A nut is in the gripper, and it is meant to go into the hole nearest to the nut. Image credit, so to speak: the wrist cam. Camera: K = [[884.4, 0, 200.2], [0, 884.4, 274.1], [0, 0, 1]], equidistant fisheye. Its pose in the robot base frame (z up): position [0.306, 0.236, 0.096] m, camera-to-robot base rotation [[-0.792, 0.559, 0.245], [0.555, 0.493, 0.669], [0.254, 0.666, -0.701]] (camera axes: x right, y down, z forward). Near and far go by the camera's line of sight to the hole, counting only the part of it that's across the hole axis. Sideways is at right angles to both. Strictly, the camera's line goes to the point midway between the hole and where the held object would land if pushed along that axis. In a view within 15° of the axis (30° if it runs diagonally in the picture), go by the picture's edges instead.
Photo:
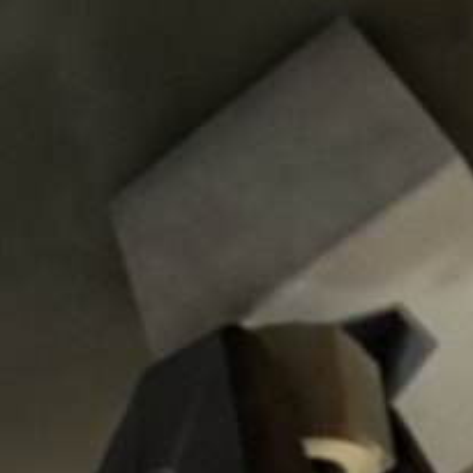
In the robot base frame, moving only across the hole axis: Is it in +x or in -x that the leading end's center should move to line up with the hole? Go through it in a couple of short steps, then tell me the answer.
Move right ≈ 6.8 mm, along [-0.97, 0.24, 0.00]
Move away from the camera ≈ 15.7 mm, along [0.24, 0.97, 0.00]
x: 6.8 × -0.97 + 15.7 × 0.24 = -2.8 mm
=> -x
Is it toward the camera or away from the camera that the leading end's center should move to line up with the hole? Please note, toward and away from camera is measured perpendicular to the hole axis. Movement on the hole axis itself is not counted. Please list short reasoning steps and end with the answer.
Leading end at [284, 368], hole at [351, 371]
Gap along the axis ≈ 7.0 mm
Pushed straight in, it lands at [264, 322]
Its miss has a component of 80.9 px toward the camera
Scale that way ≈ 5.15 px/mm
Offset = 80.9 / 5.15 = 15.7 mm
=> Away
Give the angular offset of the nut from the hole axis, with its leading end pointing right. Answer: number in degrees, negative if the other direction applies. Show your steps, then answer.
Leading end at [284, 368]
10 mm back along its center line: [293, 451]
If it were straight, that would be at [316, 442]
The difference has a component of 24.2 px left
At about 10.08 px/mm, that's 24.2 / 10.08 = 2.4 mm
Its rear end leans asin(2.4 / 10) = 14° that way, so its leading end points right
=> 14
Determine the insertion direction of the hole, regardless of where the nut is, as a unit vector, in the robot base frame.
[0.00, 0.00, -1.00]
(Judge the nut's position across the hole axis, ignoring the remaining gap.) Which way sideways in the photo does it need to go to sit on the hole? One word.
right
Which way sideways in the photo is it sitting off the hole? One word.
left
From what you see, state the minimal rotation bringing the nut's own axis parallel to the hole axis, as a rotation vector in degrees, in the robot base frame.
[-2, -14, 0]
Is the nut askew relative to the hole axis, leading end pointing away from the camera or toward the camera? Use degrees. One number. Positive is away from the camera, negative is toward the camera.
-1
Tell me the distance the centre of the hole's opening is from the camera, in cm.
11.1 cm
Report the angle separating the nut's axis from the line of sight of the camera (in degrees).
56
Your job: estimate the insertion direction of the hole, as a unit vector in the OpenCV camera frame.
[-0.25, -0.67, 0.70]
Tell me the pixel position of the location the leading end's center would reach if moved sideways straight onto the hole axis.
[371, 414]
